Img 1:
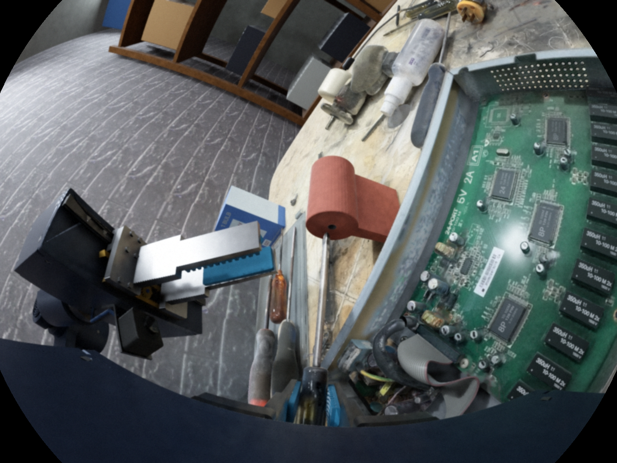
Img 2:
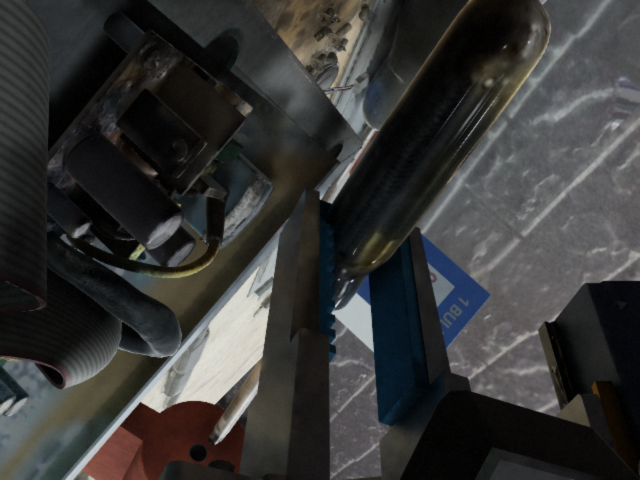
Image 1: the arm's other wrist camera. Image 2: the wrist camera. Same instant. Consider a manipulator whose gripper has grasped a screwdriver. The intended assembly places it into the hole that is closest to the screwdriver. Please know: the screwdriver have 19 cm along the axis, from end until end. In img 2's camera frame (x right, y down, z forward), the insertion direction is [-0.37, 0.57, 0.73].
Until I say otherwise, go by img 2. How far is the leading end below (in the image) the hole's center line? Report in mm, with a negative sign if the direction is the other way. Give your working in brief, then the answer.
Leading end at x=211, y=443, hole at x=198, y=453
Gap along the axis ≈ 3.0 mm
Pushed straight in, it lands at x=209, y=446
Its miss has a component of 7.9 px up in the image
Scale that way ≈ 2.7 px/mm
Offset = 7.9 / 2.7 = 2.9 mm
Answer: -2.9
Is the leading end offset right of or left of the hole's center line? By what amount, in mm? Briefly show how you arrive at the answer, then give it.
Leading end at x=211, y=443, hole at x=198, y=453
Gap along the axis ≈ 3.0 mm
Pushed straight in, it lands at x=209, y=446
Its miss has a component of 10.6 px right
Scale that way ≈ 2.73 px/mm
Offset = 10.6 / 2.73 = 3.9 mm
Answer: 3.9 mm right
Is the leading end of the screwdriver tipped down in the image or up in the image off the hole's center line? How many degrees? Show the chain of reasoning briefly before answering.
Leading end at x=211, y=443
50 mm back along its center line: x=258, y=377
If it were straight, that would be at x=253, y=385
The difference has a component of 9.1 px up in the image
At about 2.93 px/mm, that's 9.1 / 2.93 = 3.1 mm
Its back end leans asin(3.1 / 50) = 4° that way, so its leading end points down in the image
Answer: 4 deg down
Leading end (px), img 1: x=327, y=232
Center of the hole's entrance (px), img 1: x=332, y=227
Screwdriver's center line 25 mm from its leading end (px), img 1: x=324, y=262
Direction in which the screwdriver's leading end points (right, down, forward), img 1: [0.09, -0.88, 0.47]
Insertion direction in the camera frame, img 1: [0.07, -0.85, 0.53]
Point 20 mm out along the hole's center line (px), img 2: x=212, y=432
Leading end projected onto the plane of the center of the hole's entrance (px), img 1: x=327, y=229
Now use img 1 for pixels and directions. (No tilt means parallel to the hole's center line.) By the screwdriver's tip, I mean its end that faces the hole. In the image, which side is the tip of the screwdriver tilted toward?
Right
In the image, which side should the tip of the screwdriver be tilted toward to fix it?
Left
